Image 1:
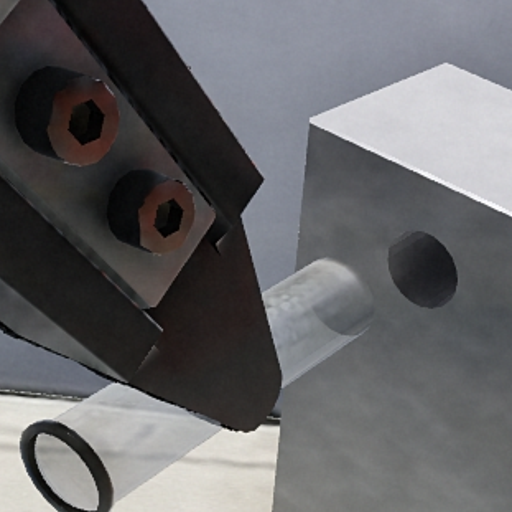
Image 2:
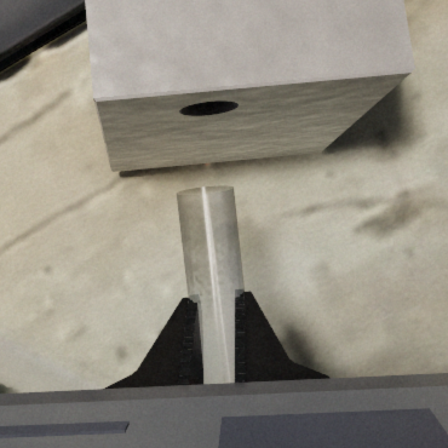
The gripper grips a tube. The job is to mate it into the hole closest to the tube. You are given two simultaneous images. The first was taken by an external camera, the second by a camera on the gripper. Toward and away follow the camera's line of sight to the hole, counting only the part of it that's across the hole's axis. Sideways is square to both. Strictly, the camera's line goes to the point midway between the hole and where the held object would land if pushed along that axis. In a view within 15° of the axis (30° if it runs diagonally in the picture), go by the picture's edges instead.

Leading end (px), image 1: (339, 297)
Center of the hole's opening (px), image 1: (422, 270)
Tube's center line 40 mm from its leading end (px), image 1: (96, 453)
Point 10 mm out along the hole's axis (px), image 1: (381, 297)
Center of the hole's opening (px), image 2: (208, 108)
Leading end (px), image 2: (204, 190)
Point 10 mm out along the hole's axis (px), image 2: (214, 159)
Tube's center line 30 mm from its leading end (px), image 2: (223, 355)
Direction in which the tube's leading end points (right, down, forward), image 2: [-0.10, -0.97, 0.20]
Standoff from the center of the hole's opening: 16 mm
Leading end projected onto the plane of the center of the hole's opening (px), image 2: (195, 108)
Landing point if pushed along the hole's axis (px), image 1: (408, 253)
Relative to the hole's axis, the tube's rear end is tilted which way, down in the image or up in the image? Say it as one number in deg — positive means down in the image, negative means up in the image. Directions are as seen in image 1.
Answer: 0.1
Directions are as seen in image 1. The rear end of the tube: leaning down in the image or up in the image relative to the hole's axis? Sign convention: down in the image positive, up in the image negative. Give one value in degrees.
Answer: 0.1
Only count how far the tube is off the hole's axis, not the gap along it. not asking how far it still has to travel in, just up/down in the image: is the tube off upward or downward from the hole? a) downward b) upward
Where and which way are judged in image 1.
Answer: b
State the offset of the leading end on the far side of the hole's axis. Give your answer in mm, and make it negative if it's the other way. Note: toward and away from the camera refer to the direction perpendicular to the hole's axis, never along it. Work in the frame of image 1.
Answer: 1
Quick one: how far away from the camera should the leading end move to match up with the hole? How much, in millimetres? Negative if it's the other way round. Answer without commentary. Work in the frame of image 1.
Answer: -1
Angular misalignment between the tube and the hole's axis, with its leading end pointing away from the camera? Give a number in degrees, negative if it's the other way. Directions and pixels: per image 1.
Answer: 0.0
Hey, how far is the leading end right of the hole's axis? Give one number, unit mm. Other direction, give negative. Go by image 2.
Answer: -2
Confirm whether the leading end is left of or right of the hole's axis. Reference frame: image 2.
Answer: Left
